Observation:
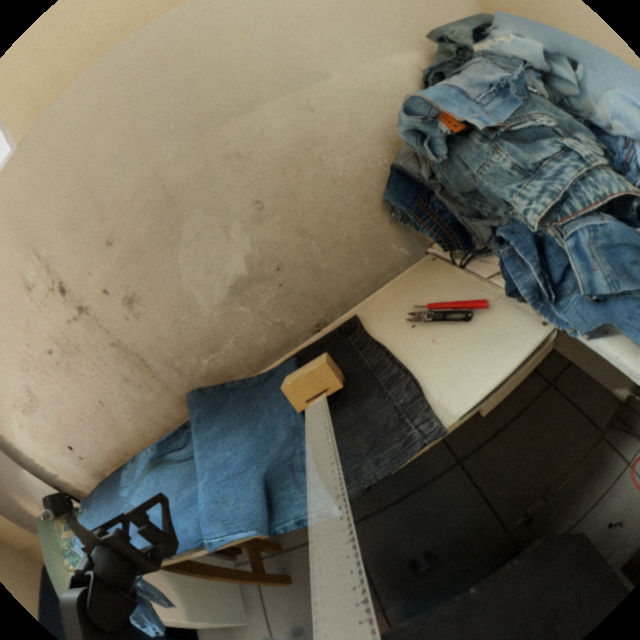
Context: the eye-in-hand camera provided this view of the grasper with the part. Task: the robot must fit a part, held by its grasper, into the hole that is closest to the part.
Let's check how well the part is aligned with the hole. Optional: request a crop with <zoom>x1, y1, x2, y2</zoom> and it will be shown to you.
<zoom>260, 360, 360, 460</zoom>
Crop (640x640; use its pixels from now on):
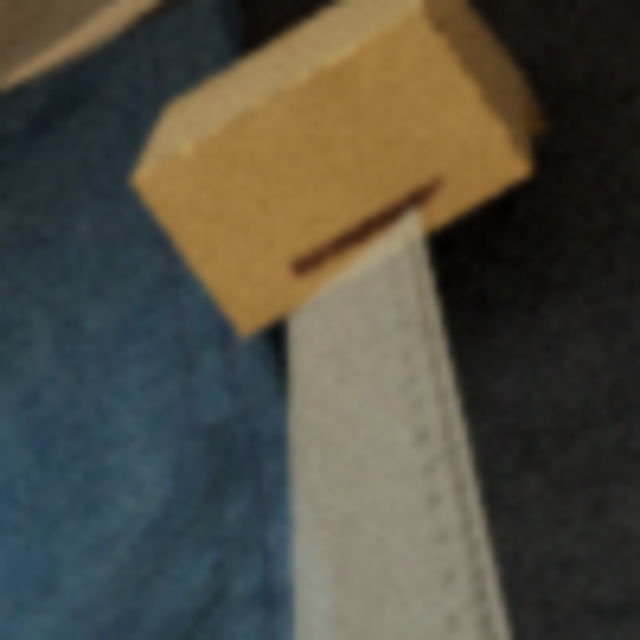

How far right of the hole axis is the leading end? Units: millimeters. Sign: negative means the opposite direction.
-2.0

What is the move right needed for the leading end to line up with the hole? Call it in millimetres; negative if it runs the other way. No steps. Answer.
2.0

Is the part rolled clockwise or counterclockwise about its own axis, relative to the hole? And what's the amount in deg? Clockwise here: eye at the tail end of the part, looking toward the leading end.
10 degrees counterclockwise

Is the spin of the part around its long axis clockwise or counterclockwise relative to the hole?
Counterclockwise

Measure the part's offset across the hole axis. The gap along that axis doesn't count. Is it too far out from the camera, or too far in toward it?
Too far out from the camera, 6.6 mm.

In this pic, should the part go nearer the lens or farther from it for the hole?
Nearer

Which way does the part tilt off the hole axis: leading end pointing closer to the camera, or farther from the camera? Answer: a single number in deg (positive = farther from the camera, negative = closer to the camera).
1

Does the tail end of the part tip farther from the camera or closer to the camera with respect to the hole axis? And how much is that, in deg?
1 degree closer

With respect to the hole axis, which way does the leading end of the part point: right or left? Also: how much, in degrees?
5 degrees left

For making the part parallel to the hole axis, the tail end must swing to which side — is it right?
No

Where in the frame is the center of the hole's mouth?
[369, 228]

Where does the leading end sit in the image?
[354, 265]

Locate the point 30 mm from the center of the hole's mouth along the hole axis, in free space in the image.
[362, 288]

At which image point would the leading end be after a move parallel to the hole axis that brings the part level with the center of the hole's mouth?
[355, 257]
